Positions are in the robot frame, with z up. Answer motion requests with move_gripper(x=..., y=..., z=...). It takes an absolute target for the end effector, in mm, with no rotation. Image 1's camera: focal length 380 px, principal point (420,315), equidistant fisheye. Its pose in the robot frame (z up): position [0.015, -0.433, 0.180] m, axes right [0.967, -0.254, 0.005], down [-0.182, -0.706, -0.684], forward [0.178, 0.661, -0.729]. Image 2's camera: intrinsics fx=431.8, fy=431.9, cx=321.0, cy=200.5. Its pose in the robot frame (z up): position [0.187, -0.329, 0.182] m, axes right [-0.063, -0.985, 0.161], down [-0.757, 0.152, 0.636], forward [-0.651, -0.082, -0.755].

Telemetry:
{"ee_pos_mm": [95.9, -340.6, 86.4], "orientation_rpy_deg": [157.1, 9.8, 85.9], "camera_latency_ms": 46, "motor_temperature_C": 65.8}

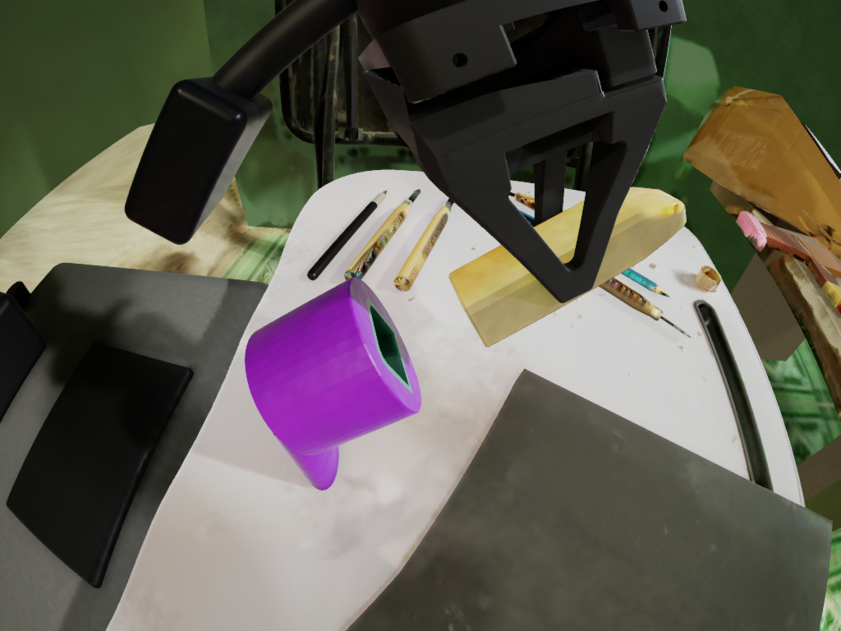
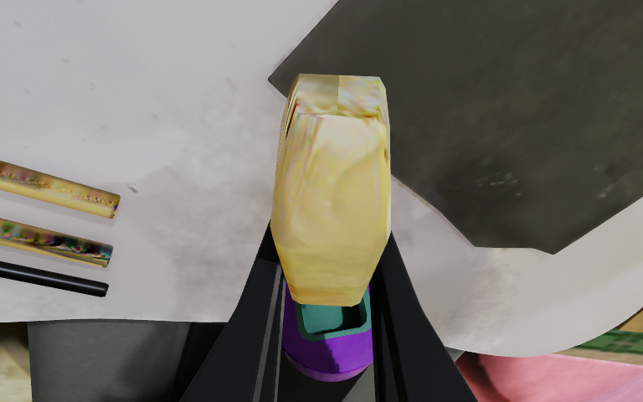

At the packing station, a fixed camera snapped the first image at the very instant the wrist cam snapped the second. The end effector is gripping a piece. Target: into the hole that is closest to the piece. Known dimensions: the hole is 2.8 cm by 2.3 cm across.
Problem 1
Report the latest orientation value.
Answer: [157.1, 9.8, 85.9]
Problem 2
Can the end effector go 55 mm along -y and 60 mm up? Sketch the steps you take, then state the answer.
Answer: Now at [95.9, -340.6, 86.4]
Move by [0.0, -55.0, 60.0]
x: 95.9 + 0.0 = 95.9
y: -340.6 - 55.0 = -395.6
z: 86.4 + 60.0 = 146.4
Answer: move_gripper(x=95.9, y=-395.6, z=146.4)
